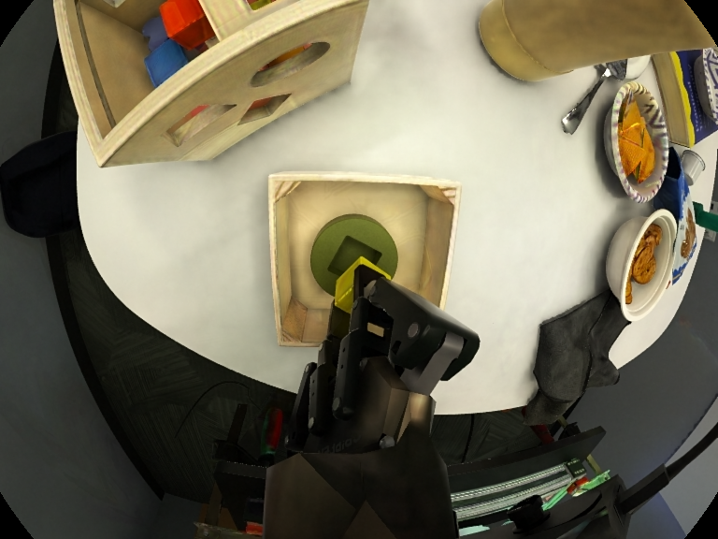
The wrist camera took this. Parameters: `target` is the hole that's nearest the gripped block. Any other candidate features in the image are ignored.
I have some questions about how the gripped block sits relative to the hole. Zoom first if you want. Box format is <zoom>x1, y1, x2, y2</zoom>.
<zoom>290, 230, 400, 340</zoom>
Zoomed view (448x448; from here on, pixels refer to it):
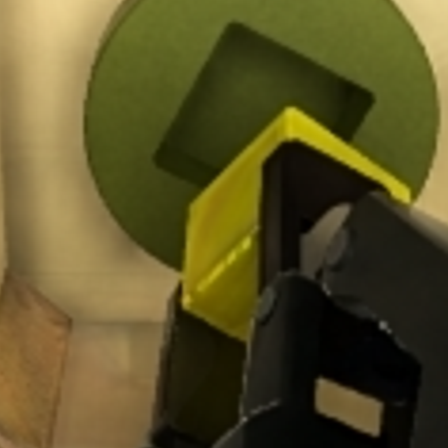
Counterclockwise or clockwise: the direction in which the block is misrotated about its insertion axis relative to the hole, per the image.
clockwise
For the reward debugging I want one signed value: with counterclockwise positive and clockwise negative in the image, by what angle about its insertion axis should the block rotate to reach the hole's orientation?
10.0°
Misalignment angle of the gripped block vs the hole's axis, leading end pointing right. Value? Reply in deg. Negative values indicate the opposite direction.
7.0
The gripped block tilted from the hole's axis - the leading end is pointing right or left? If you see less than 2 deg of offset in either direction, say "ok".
Right
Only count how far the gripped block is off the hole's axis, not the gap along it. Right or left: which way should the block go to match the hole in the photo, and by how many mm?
Left, 3.8 mm
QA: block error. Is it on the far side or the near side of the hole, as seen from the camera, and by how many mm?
Far side, 6.4 mm
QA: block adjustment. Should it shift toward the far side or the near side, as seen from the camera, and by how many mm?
Near side, 6.4 mm
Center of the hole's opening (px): (263, 129)
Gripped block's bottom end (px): (299, 198)
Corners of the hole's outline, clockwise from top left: (231, 16), (378, 95), (294, 234), (149, 163)
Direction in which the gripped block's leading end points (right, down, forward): [-0.01, -0.58, 0.82]
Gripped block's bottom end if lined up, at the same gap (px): (272, 171)
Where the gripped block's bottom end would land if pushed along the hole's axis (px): (288, 154)
